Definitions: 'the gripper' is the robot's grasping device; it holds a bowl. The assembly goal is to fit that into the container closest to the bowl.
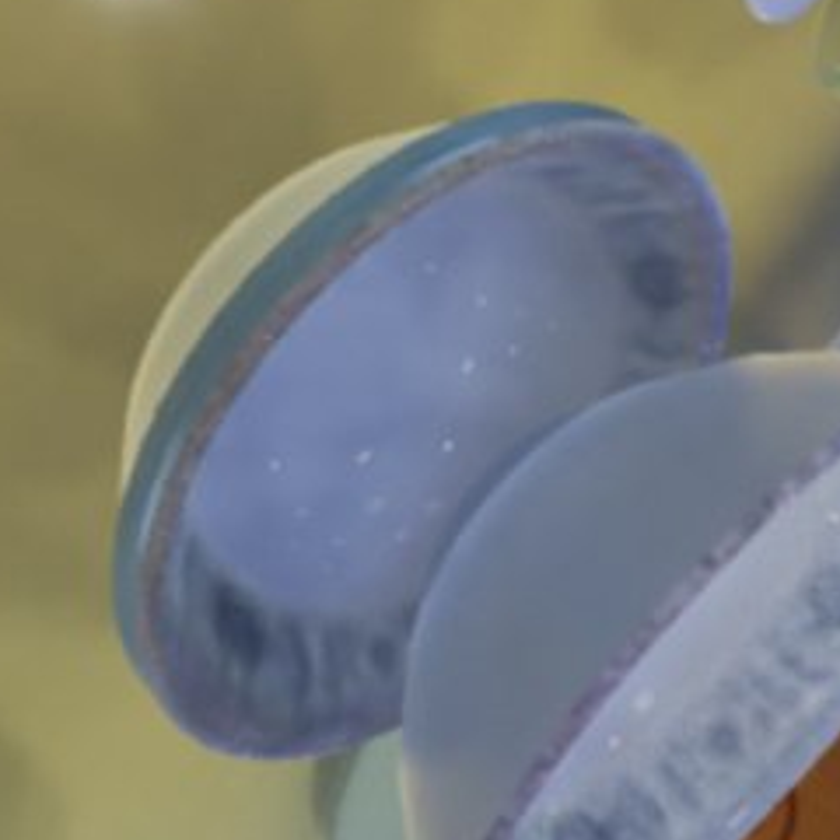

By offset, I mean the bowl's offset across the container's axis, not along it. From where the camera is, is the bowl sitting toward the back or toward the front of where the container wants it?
back
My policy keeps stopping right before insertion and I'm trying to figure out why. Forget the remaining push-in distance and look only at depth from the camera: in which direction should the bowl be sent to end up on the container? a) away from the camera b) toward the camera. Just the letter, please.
b
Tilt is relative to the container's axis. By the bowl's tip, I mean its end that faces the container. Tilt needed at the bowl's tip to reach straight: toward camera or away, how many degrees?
Toward, 6.0°
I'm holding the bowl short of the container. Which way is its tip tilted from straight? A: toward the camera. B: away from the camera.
B
